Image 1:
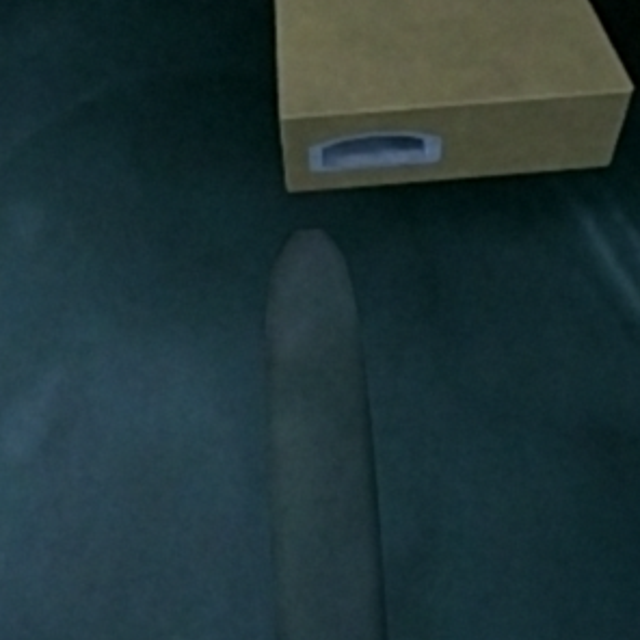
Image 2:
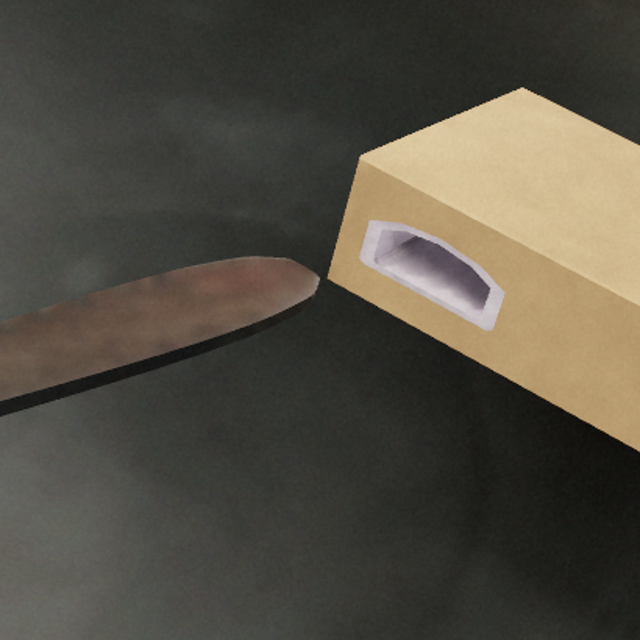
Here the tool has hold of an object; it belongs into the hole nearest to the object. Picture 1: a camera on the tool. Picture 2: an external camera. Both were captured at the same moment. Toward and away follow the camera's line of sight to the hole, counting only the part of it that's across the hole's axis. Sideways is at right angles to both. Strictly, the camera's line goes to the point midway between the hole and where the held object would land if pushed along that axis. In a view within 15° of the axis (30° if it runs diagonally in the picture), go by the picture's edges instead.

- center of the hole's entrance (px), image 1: (375, 150)
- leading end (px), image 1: (306, 234)
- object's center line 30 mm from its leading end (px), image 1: (321, 499)
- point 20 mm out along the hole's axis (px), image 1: (397, 293)
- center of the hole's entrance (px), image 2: (432, 268)
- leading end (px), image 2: (300, 272)
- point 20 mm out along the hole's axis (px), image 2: (329, 331)
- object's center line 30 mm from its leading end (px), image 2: (106, 330)
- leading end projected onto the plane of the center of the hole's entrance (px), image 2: (354, 244)
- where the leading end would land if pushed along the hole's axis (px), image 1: (302, 165)
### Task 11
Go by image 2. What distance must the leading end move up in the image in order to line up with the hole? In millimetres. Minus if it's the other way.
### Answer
-6.8
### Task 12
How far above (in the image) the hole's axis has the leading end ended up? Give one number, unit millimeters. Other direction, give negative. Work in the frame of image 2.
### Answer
6.8
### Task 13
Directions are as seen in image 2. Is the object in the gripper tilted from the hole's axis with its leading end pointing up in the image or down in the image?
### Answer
down
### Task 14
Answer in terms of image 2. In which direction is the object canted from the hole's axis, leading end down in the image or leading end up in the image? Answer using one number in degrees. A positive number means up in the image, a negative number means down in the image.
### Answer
-6
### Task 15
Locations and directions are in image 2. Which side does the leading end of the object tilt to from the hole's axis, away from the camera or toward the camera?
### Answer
away
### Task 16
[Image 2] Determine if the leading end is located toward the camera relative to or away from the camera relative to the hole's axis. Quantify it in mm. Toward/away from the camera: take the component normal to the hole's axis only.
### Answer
away, 7.9 mm
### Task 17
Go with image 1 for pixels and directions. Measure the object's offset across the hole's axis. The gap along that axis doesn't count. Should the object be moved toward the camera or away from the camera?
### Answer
toward the camera
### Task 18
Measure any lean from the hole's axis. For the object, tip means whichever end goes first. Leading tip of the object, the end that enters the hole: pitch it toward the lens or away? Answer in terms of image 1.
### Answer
Toward the lens
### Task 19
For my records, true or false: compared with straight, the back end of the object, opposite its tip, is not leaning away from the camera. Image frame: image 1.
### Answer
True
